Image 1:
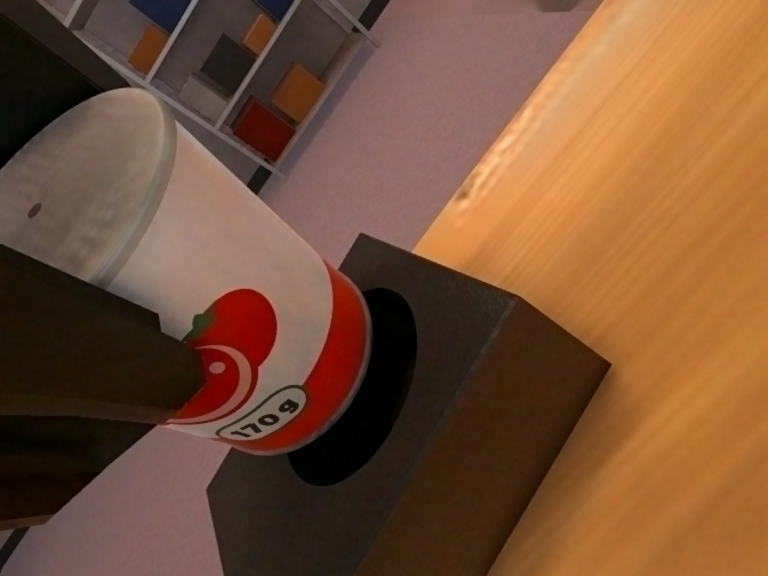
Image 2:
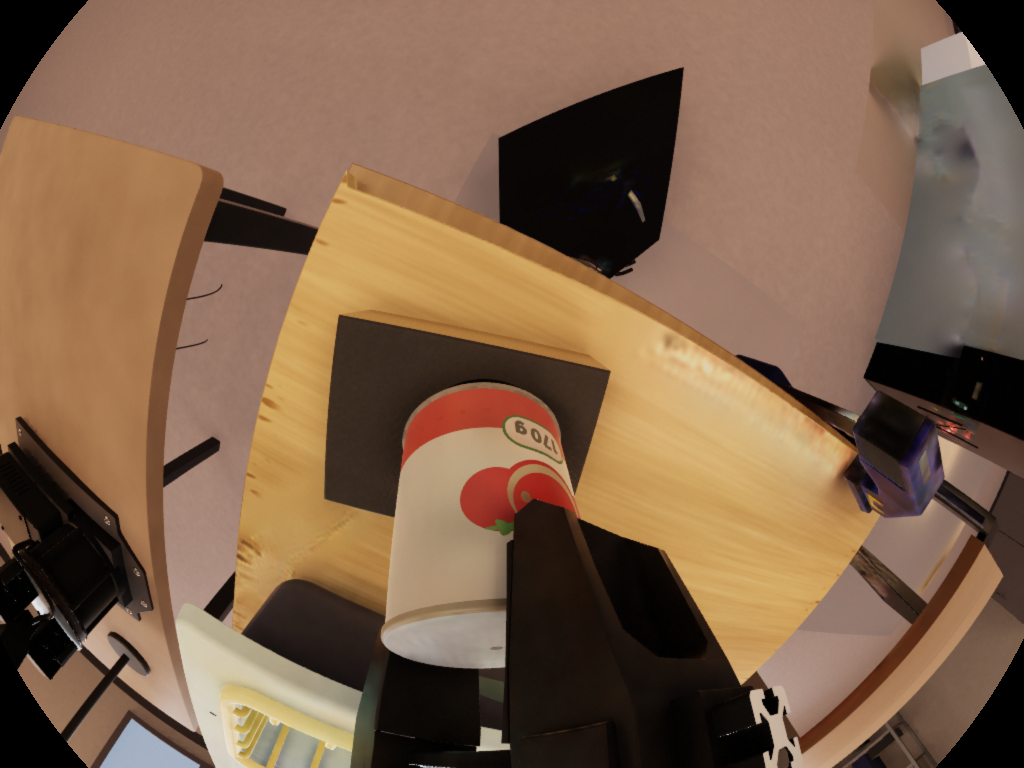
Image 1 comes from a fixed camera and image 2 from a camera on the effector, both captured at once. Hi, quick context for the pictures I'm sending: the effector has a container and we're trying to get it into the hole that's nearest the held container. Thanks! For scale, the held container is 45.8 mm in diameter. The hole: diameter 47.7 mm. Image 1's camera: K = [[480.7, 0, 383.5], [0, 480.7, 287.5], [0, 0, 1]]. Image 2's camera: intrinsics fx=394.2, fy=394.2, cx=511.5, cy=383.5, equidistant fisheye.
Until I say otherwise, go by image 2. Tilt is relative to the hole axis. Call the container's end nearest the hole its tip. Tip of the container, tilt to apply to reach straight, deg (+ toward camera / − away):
-23°
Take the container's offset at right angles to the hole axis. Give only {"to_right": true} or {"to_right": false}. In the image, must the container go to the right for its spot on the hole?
{"to_right": true}
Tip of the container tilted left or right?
Left
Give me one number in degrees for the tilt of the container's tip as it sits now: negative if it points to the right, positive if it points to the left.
+7°
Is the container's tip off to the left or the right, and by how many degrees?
The left, 7°
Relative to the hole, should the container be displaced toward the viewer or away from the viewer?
Away from the viewer
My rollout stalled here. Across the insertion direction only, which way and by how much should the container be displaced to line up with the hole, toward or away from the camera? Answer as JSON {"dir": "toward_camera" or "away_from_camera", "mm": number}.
{"dir": "away_from_camera", "mm": 7}
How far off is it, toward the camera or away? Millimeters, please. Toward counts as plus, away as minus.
+7 mm
